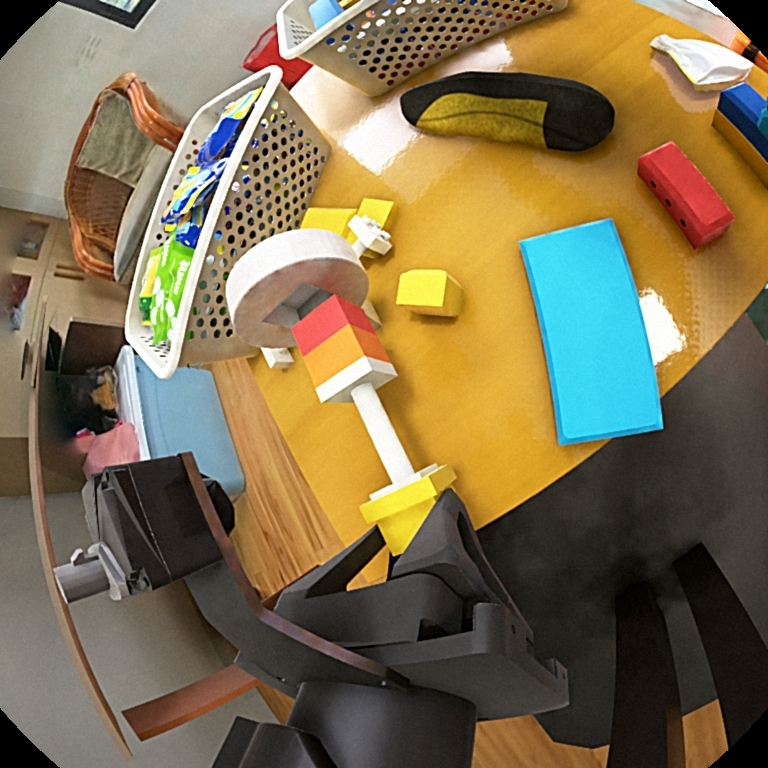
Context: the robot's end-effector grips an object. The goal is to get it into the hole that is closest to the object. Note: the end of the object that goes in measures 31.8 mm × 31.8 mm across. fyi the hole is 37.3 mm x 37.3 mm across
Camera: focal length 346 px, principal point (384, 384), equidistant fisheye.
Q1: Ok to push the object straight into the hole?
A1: No. Turn the object 5 degrees counterclockwise, as seen from its back end. Shift the object 11.8 mm left and 3.6 mm to the far side. Then push it straight in.
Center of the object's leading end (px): (328, 318)
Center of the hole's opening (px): (303, 309)
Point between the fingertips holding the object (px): (425, 508)
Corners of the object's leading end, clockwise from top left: (291, 328), (334, 294), (363, 309), (323, 338)
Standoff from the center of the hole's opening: 14.8 mm
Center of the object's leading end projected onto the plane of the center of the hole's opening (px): (320, 298)
